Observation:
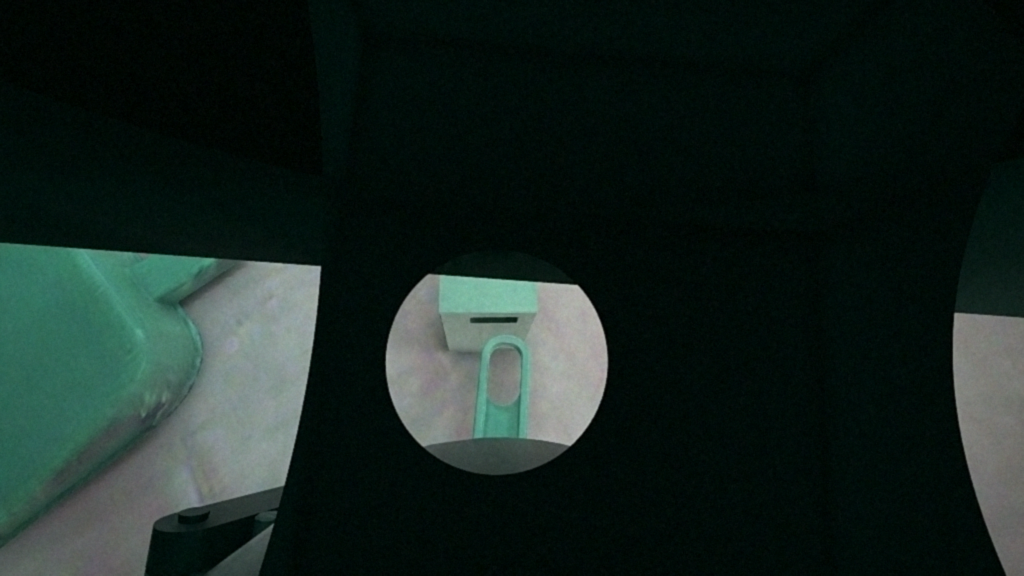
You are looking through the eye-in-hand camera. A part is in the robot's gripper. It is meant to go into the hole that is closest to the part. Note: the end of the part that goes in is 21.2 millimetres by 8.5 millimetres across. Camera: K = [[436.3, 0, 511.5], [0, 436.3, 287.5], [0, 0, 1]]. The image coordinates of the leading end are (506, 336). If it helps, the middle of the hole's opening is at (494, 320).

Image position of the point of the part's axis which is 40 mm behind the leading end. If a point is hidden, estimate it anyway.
(499, 433)
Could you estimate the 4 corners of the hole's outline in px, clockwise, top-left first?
(469, 317), (518, 316), (517, 322), (470, 323)
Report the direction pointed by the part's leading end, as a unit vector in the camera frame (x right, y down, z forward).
[0.06, -0.93, 0.35]
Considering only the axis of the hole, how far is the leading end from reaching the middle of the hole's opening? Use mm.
10.1 mm
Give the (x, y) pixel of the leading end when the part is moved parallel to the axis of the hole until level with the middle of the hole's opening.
(506, 314)
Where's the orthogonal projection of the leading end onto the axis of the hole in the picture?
(494, 341)
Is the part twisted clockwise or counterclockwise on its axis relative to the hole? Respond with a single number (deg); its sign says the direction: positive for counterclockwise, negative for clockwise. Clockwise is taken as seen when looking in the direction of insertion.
+2.1
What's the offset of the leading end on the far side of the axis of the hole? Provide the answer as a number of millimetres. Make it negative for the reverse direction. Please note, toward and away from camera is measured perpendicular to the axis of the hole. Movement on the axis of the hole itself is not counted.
-8.9
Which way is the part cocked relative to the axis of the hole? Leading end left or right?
Right
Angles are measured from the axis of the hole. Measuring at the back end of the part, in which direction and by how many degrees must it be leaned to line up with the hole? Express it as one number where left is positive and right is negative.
-5.7°
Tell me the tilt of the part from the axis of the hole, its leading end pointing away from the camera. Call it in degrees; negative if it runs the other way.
-0.4
